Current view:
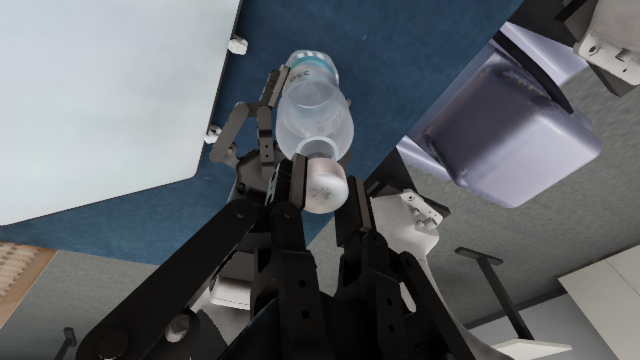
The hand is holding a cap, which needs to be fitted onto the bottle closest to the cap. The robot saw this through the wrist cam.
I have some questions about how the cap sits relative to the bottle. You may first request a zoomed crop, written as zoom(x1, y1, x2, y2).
zoom(200, 90, 350, 240)
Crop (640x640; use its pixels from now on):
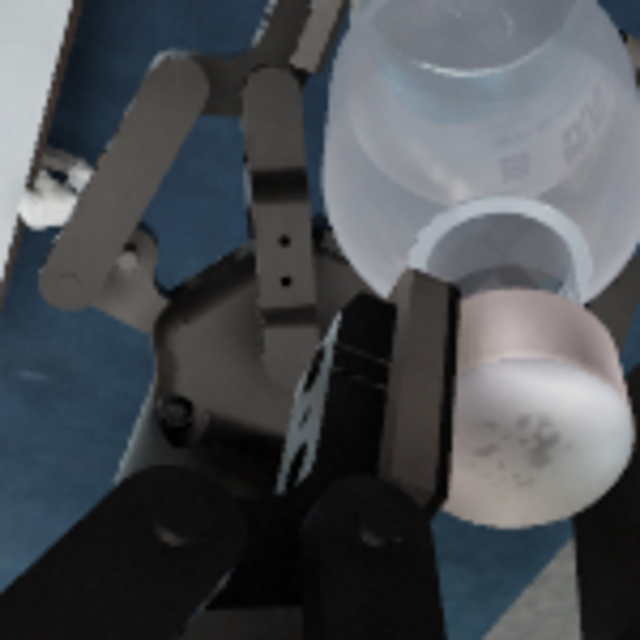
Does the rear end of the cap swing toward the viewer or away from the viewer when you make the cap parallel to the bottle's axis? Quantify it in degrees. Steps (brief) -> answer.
Leading end at [511, 377]
10 mm back along its center line: [516, 424]
If it were straight, that would be at [516, 429]
The difference has a component of 4.7 px toward the viewer
At about 5.22 px/mm, that's 4.7 / 5.22 = 0.9 mm
Its rear end leans asin(0.9 / 10) = 5° that way, so its leading end points away from the viewer
Final answer: 5° away
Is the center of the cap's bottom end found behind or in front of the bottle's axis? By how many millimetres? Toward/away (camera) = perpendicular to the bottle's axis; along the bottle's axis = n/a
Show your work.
Leading end at [511, 377], bottle at [499, 274]
Gap along the axis ≈ 34.3 mm
Pushed straight on, it lands at [496, 231]
Its miss has a component of 43.5 px toward the viewer
Scale that way ≈ 4.87 px/mm
Offset = 43.5 / 4.87 = 8.9 mm
Final answer: 8.9 mm in front
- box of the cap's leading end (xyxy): [403, 287, 617, 457]
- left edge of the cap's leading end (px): [404, 389]
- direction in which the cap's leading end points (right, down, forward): [-0.07, -0.63, 0.78]
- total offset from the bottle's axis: 8.9 mm
